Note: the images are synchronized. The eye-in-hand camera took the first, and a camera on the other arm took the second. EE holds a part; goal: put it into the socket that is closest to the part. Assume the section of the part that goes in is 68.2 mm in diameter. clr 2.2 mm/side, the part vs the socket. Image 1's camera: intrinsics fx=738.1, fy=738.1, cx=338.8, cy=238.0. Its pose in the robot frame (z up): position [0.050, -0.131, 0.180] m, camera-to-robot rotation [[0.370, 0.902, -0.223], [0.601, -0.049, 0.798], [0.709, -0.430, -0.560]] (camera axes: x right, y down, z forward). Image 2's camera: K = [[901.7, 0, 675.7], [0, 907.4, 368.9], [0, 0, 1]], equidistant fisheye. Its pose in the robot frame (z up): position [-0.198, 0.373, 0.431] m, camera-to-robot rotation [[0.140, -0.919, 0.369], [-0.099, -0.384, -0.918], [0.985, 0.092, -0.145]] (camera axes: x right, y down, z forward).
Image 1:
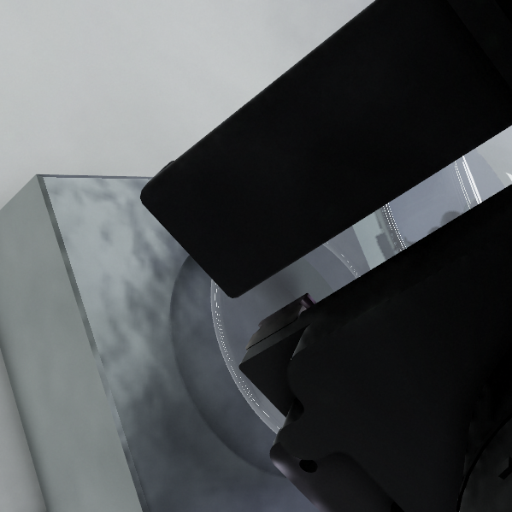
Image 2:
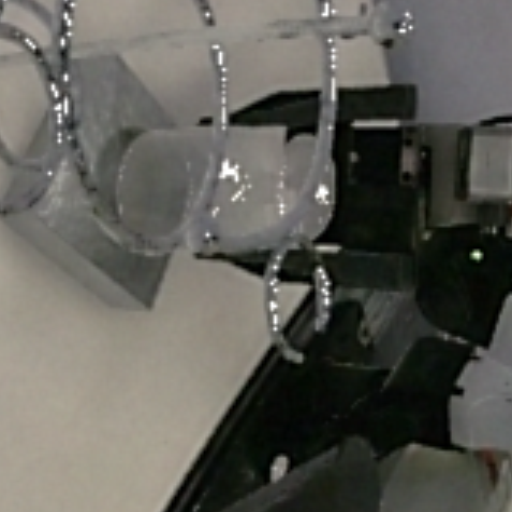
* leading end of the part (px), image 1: (312, 332)
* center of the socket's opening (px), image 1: (278, 347)
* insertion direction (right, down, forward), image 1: [-0.71, 0.43, 0.56]
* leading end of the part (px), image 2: (155, 188)
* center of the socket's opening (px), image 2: (132, 187)
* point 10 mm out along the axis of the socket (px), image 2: (144, 187)
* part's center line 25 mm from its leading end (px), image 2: (185, 188)
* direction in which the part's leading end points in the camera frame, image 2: [-0.98, -0.09, 0.16]
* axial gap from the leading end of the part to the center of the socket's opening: 16.4 mm
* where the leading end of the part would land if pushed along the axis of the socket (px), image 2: (136, 188)
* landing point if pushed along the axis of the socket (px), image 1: (271, 353)

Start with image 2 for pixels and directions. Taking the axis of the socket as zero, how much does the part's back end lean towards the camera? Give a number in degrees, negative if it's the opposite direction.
+1

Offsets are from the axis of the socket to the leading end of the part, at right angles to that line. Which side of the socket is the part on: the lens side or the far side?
the far side

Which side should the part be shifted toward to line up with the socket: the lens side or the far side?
the lens side

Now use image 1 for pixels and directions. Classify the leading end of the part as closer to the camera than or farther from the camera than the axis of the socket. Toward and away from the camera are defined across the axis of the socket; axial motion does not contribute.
closer

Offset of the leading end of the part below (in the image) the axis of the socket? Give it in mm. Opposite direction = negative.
+0.7
